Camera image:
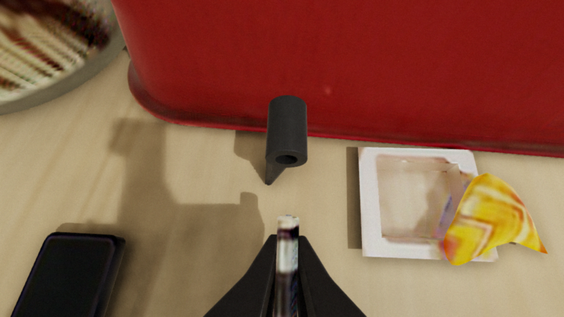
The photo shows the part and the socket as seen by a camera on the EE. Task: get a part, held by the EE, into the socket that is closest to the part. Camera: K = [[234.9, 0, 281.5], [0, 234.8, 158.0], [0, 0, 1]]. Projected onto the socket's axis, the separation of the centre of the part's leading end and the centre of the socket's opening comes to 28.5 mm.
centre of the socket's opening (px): (286, 159)
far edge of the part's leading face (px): (288, 215)
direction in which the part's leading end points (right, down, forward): [0.04, -0.96, 0.29]
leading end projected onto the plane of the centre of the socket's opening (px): (289, 159)
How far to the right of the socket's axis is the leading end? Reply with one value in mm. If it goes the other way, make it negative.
1.5
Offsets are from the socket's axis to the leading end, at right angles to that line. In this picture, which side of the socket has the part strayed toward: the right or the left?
It has strayed toward the right.
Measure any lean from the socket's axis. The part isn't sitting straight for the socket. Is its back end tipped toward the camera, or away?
Away
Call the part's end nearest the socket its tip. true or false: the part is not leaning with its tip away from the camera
true
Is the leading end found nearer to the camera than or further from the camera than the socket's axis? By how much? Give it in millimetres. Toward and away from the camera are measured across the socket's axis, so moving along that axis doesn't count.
nearer, 0.3 mm
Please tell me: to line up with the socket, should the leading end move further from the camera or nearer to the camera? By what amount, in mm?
further, 0.3 mm
